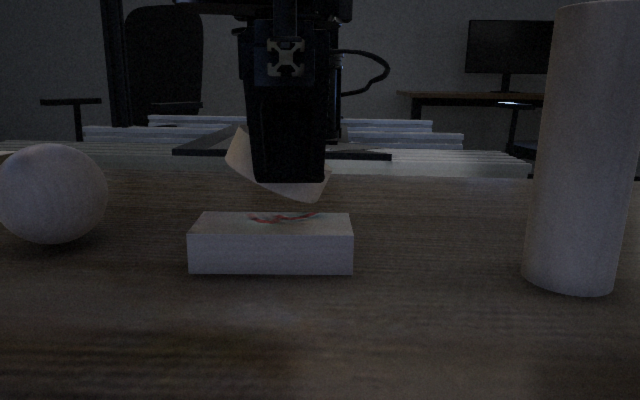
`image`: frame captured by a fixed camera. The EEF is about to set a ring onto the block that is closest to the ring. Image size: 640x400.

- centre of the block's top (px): (273, 222)
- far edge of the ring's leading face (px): (271, 170)
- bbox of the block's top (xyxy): [184, 210, 355, 235]
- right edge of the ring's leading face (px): (316, 200)
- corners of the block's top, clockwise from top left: (203, 210), (348, 212), (355, 235), (184, 233)
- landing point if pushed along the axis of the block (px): (271, 211)
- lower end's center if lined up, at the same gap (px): (273, 188)
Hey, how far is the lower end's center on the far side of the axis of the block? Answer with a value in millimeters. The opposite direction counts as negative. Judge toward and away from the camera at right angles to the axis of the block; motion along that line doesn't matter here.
15.7
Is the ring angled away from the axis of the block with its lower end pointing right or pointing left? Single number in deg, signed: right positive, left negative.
-25
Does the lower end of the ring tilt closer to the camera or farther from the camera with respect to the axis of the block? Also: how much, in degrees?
0°
